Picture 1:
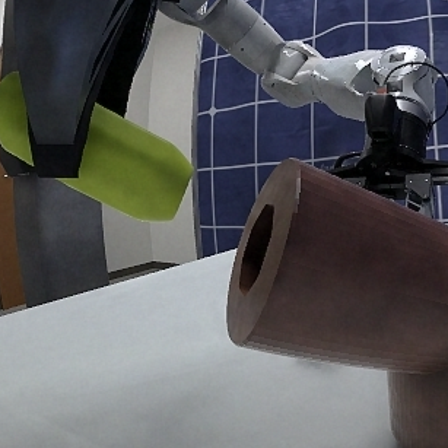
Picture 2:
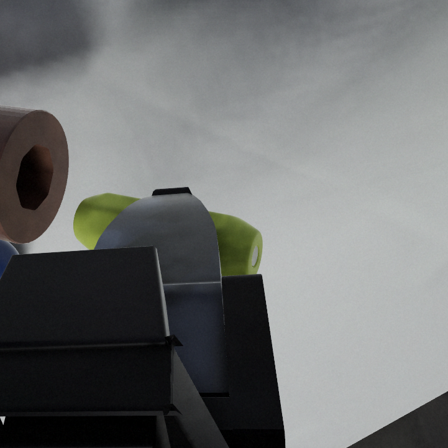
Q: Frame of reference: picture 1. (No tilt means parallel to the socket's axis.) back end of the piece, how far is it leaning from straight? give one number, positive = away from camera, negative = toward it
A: -3°

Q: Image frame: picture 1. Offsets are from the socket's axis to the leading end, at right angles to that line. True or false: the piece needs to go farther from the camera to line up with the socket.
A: False

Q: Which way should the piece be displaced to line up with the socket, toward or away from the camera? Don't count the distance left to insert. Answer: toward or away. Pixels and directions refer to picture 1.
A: toward

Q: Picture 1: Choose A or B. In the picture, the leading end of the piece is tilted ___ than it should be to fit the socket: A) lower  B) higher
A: A

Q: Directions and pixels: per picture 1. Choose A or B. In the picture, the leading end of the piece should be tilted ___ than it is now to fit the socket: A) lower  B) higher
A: B

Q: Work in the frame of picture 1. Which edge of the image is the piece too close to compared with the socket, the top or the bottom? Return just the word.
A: top

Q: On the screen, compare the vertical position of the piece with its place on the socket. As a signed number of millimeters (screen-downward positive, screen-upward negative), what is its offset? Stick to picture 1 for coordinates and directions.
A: -5.5 mm
